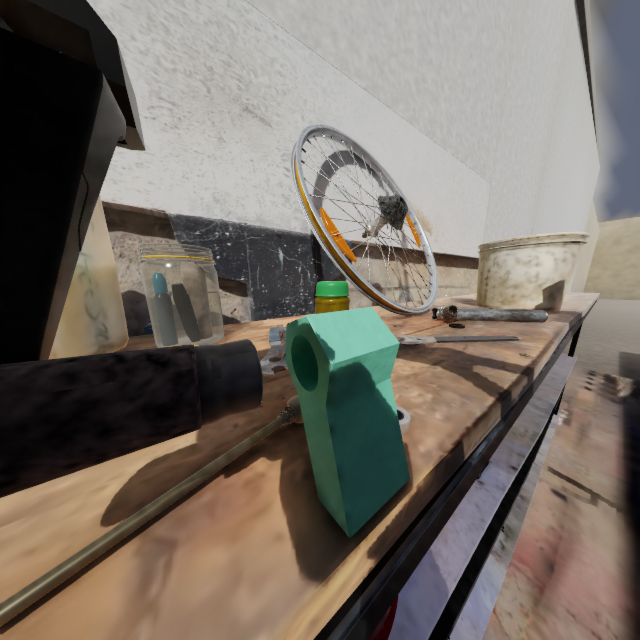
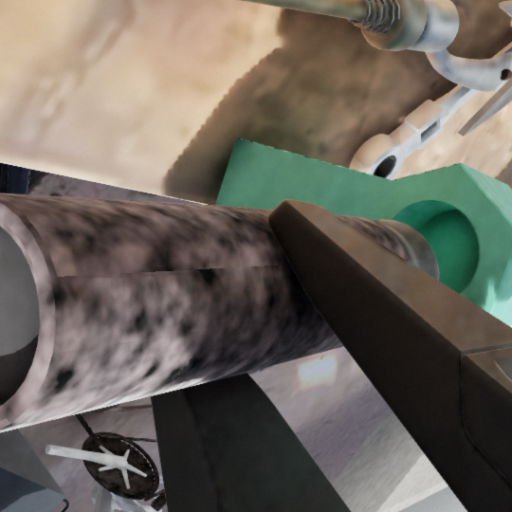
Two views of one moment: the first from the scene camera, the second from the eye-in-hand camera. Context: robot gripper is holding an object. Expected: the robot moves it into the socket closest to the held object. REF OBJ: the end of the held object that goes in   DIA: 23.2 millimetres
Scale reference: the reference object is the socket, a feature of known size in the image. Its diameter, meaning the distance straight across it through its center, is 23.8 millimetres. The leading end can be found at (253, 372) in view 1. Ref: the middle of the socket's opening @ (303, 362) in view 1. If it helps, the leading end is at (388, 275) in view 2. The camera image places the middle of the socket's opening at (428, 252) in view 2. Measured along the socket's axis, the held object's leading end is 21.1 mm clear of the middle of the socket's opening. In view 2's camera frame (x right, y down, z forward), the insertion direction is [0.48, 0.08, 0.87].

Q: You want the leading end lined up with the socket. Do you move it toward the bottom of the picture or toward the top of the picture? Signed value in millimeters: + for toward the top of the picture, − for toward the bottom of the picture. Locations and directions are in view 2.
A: +6.1

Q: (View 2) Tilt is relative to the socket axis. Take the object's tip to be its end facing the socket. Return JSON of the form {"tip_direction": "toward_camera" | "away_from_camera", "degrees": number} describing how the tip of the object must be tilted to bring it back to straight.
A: {"tip_direction": "toward_camera", "degrees": 2}

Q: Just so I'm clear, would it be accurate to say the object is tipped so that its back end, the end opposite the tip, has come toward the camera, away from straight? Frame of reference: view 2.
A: Yes

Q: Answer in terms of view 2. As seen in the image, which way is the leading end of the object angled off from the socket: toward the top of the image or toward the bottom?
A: top

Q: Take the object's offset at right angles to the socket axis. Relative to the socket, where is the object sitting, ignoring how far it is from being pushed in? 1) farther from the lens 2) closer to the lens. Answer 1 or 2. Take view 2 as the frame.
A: 2

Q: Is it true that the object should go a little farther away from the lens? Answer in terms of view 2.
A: Yes

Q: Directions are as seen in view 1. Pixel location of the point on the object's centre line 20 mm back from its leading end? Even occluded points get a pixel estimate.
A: (179, 389)

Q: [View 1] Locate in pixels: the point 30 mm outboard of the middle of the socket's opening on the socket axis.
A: (223, 384)

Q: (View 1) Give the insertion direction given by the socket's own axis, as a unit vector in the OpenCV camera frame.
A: [0.84, -0.12, 0.53]

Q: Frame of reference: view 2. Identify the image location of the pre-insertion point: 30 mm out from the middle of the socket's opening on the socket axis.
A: (369, 241)

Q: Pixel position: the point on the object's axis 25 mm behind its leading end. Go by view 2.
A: (330, 279)

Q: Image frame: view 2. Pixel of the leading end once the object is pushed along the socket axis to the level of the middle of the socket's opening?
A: (428, 279)

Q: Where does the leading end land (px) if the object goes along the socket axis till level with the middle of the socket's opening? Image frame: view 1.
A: (308, 357)
